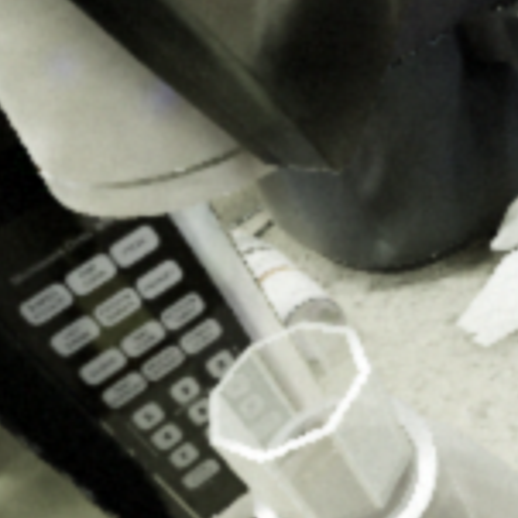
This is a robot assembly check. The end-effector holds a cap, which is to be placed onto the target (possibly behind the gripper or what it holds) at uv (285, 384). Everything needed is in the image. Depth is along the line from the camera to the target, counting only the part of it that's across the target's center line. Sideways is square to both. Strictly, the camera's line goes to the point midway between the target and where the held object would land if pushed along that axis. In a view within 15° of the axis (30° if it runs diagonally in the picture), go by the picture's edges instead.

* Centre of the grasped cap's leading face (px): (191,132)
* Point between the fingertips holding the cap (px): (207,65)
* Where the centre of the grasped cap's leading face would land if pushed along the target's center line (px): (323,361)
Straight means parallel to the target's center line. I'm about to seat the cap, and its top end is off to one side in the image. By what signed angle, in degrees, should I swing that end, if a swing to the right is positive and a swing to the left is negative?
-7°
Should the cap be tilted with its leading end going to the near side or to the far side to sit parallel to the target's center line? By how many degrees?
Near side, 11°
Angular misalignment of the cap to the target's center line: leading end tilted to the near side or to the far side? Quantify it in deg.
Far side, 11°
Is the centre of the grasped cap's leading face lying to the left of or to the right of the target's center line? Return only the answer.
Right
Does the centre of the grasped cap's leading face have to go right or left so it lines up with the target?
Left
